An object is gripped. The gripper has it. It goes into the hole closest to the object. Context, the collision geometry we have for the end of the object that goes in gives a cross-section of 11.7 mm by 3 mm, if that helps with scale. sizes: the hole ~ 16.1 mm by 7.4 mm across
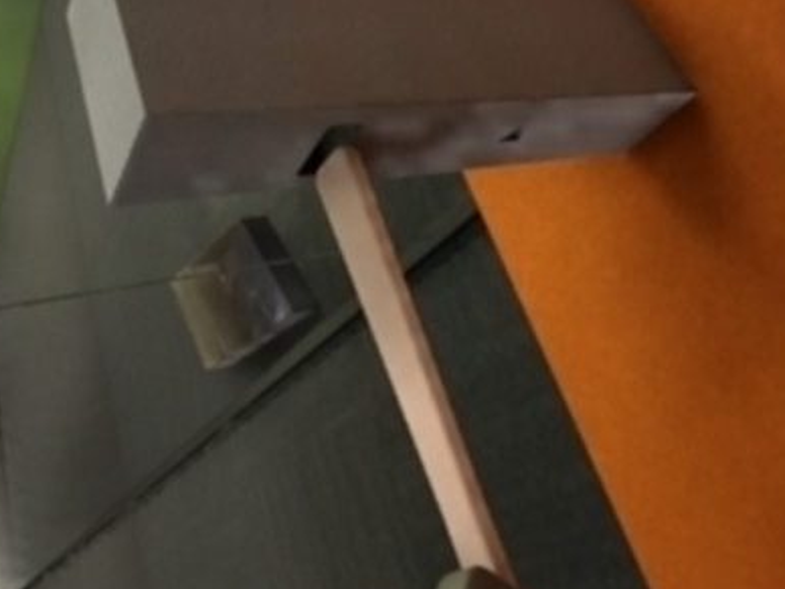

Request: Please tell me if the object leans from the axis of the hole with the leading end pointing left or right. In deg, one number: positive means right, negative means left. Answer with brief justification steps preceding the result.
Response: Leading end at (332, 157)
50 mm back along its center line: (440, 446)
If it were straight, that would be at (447, 443)
The difference has a component of 8.1 px left
At about 6.82 px/mm, that's 8.1 / 6.82 = 1.2 mm
Its tail end leans asin(1.2 / 50) = 1° that way, so its leading end points right
Final answer: 1

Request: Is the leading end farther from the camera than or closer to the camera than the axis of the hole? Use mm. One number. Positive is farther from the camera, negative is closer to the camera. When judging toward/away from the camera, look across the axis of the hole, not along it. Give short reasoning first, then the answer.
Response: Leading end at (332, 157), hole at (329, 150)
Gap along the axis ≈ 0.1 mm
Pushed straight in, it lands at (332, 157)
Its miss has a component of 7.1 px farther from the camera
Scale that way ≈ 2.49 px/mm
Offset = 7.1 / 2.49 = 2.9 mm
Final answer: 2.9

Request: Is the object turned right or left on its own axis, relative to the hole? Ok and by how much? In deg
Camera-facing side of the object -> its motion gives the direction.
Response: Right, 3°

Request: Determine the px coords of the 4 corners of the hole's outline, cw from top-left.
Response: (329, 125), (366, 123), (328, 173), (294, 176)

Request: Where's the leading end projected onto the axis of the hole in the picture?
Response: (329, 151)
